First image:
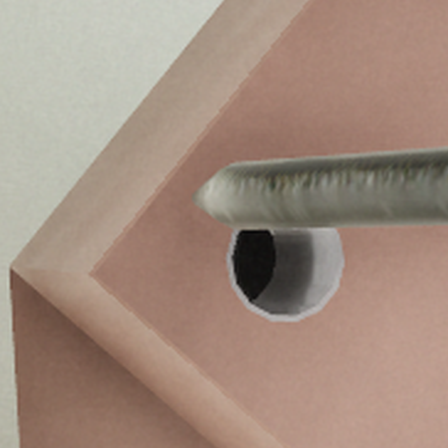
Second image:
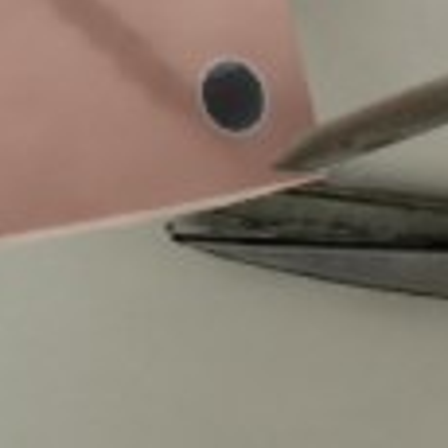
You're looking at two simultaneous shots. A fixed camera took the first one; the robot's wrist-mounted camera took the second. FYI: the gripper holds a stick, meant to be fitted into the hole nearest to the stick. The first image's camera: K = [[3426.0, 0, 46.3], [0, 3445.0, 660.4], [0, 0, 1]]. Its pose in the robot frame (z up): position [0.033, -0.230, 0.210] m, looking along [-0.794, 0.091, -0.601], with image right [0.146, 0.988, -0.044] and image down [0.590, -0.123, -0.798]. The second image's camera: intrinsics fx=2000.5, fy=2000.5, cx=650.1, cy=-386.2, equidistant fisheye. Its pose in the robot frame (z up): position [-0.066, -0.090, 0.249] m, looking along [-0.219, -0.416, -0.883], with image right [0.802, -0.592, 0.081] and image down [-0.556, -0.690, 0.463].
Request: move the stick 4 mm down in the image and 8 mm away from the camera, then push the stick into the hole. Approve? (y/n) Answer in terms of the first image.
No. Swing the stick's rear end 2.9 degrees towards the camera, pivoting on its leading end. Then make that move, and push it straight in.

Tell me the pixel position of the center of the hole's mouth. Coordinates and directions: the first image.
(285, 260)

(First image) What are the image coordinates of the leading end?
(198, 198)

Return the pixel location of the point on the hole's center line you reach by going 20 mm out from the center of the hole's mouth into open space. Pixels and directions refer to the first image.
(379, 267)

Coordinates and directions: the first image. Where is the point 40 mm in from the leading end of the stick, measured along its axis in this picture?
(425, 187)

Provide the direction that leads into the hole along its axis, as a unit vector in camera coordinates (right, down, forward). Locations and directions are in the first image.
[-0.25, -0.13, 0.96]

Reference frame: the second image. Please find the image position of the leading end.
(273, 165)

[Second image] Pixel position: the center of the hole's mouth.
(233, 95)

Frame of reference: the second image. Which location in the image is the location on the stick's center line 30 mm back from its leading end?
(419, 109)

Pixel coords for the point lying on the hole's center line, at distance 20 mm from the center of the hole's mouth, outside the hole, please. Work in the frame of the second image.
(331, 59)

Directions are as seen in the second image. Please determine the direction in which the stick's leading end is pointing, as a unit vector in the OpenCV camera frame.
[-0.61, 0.40, 0.68]

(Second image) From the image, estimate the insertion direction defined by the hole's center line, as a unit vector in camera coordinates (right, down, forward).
[-0.66, 0.37, 0.66]

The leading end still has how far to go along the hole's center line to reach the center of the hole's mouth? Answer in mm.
2 mm

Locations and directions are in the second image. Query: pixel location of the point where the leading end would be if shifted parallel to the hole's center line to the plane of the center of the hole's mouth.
(261, 169)

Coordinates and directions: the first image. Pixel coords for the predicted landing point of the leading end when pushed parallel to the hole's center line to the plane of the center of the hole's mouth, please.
(188, 197)

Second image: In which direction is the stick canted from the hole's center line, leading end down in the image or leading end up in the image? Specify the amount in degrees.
Down, 1.9 degrees

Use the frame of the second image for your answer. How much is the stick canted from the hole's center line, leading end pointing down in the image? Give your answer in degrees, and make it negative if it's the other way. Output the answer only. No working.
1.9

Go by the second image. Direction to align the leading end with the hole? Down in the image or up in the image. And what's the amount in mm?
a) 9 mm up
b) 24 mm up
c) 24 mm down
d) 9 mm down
a
